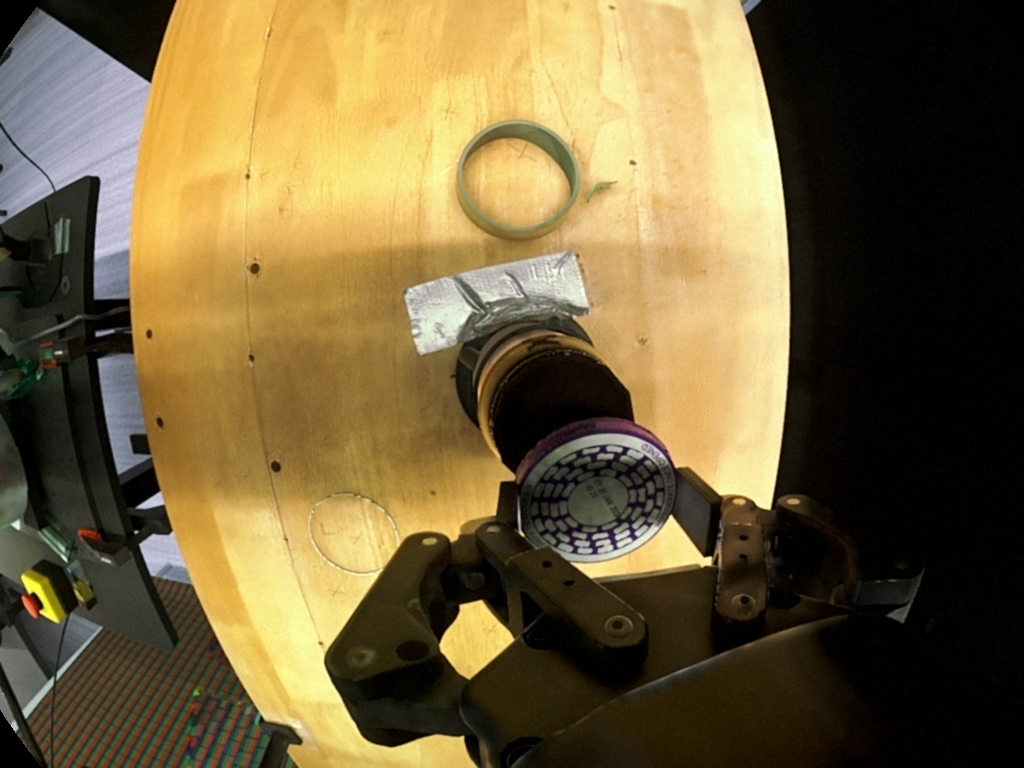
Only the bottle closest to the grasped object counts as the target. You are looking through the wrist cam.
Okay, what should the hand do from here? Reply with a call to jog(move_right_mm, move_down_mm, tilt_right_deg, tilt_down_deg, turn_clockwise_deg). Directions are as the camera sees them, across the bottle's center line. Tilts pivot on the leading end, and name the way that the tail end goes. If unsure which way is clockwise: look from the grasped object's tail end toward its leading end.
jog(-10.5, -24.2, 4, -11, 0)
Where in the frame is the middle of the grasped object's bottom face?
[595, 491]
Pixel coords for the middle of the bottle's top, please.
[566, 427]
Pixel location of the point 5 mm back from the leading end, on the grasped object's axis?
[597, 499]
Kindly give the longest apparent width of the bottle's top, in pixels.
144 px
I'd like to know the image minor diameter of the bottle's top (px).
134 px
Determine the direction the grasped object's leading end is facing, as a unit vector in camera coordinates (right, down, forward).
[-0.01, -0.35, 0.94]
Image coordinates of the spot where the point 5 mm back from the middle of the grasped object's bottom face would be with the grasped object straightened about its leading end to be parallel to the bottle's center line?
[598, 497]
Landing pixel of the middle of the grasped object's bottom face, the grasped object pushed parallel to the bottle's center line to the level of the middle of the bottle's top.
[588, 480]
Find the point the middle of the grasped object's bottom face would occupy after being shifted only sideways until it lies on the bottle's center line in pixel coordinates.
[572, 436]
